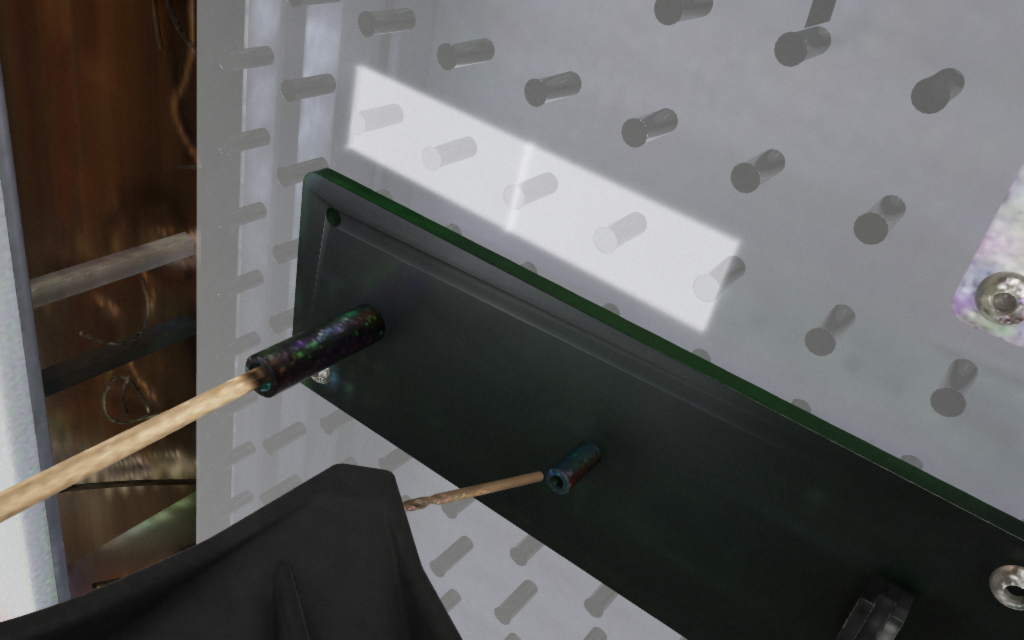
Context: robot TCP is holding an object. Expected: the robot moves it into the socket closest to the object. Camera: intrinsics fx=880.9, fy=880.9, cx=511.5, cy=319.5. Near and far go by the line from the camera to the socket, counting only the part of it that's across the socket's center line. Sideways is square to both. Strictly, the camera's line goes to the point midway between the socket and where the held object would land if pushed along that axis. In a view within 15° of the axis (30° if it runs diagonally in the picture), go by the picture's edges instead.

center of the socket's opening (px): (556, 482)
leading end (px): (540, 476)
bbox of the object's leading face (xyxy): [537, 471, 544, 481]
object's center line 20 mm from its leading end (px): (473, 491)
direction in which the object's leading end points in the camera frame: [0.72, -0.04, 0.69]
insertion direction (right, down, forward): [0.57, -0.34, 0.75]
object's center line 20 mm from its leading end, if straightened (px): (488, 521)
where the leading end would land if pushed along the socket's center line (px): (544, 472)
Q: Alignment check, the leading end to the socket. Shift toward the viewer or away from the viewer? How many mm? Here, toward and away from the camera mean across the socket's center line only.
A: 1 mm toward
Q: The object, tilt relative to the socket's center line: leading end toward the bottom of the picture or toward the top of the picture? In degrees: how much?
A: 19 degrees down
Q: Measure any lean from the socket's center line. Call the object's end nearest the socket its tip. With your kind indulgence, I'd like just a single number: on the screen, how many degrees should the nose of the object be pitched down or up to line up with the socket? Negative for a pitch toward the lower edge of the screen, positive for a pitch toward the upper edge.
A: +19°
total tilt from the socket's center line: 20 degrees
